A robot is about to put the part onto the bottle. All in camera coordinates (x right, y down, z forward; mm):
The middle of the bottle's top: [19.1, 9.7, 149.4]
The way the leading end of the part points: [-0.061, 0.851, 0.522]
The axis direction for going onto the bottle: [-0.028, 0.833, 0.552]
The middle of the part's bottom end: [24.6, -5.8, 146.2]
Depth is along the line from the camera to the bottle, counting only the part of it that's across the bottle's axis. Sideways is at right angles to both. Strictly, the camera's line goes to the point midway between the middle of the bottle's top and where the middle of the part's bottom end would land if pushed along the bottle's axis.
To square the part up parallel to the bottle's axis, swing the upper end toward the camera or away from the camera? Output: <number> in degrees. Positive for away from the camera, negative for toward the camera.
-2

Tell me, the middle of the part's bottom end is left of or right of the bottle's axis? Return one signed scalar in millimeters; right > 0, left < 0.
4

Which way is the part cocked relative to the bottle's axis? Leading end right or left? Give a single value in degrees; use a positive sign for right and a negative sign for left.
-1

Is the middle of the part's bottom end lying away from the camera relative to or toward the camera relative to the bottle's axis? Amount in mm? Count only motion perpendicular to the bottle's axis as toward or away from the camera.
Away, 7 mm
